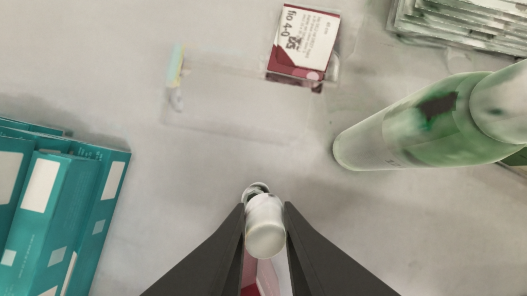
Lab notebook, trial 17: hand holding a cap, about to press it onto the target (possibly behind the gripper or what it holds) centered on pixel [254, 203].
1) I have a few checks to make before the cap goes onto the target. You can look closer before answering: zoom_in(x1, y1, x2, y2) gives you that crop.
zoom_in(200, 170, 300, 270)
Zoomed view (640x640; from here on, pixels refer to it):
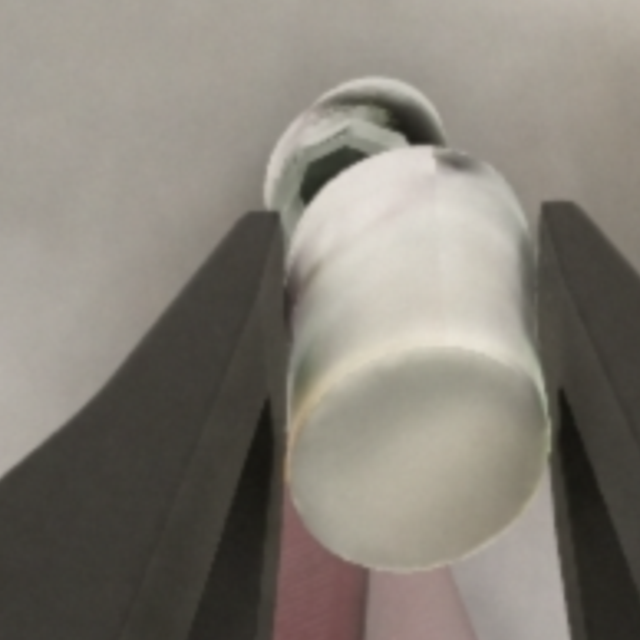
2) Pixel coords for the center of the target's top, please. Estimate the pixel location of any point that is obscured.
x=347, y=214
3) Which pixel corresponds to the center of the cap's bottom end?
x=407, y=252
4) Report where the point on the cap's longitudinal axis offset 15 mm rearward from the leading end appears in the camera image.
x=412, y=344
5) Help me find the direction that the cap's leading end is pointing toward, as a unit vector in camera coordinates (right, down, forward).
[-0.02, -0.19, 0.98]
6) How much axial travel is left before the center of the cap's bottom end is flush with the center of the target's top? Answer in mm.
Unclear when looking along the axis: roughly 12 to 28 mm. A side view would help.
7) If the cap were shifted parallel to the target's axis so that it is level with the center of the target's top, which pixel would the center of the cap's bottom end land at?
x=407, y=213
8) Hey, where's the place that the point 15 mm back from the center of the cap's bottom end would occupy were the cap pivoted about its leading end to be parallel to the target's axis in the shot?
x=407, y=284
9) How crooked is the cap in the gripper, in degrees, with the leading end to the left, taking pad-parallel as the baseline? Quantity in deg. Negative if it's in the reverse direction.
1
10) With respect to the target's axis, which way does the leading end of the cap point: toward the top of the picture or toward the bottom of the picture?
Up
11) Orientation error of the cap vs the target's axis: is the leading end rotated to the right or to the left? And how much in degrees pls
1° left
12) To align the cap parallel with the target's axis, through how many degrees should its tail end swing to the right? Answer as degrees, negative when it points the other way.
-1
